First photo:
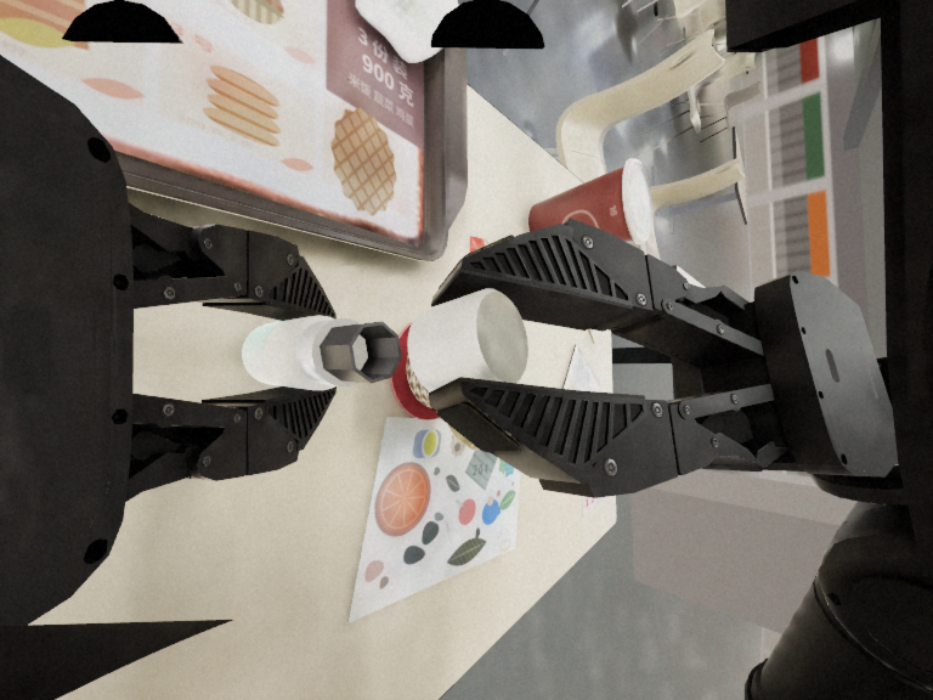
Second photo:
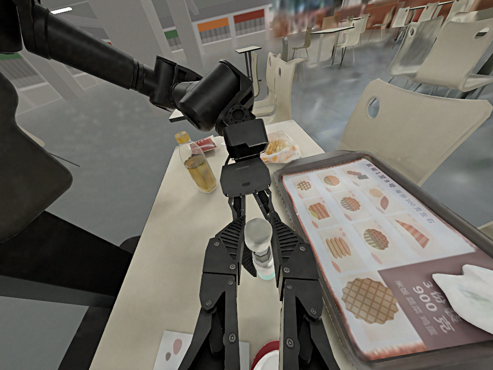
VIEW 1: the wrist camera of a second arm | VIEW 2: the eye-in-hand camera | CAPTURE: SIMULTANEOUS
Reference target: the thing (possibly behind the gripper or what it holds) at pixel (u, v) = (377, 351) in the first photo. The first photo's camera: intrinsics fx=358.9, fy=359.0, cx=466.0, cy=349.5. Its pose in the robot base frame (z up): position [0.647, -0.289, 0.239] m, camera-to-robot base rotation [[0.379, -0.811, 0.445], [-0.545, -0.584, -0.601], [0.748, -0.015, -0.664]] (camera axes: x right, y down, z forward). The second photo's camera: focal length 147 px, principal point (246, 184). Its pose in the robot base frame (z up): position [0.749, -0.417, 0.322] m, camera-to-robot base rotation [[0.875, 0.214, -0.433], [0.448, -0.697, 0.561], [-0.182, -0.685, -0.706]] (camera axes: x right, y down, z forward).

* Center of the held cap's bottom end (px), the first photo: (441, 351)
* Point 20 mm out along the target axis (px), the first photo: (409, 351)
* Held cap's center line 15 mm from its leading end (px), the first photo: (476, 343)
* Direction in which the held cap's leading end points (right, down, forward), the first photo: [-0.77, 0.17, 0.61]
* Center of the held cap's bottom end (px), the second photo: (257, 238)
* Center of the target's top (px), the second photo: (260, 247)
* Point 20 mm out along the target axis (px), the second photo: (258, 241)
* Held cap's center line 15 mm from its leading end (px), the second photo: (257, 233)
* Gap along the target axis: 33.7 mm
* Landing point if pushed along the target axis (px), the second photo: (260, 249)
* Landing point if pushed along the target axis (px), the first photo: (382, 352)
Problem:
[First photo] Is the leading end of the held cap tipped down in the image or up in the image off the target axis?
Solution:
Down
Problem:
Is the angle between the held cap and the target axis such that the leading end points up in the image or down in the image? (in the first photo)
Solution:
Down
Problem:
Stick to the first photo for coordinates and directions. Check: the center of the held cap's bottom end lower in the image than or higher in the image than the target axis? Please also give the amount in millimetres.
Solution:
0.4 mm lower
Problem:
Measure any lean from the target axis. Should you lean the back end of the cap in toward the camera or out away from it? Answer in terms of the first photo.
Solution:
toward
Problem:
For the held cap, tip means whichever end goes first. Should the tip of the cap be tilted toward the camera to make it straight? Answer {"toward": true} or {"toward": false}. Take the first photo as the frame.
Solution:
{"toward": false}
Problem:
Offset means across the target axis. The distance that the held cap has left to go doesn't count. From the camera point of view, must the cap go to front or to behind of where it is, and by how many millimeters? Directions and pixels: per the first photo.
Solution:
To front, 2.5 mm
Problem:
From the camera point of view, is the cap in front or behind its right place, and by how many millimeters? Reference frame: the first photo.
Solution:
Behind, 2.5 mm
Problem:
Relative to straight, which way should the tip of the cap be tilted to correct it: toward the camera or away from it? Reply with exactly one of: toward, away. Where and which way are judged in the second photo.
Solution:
toward
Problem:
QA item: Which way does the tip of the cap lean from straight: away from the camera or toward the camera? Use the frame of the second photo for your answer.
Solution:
The tip leans 4° away from the camera.
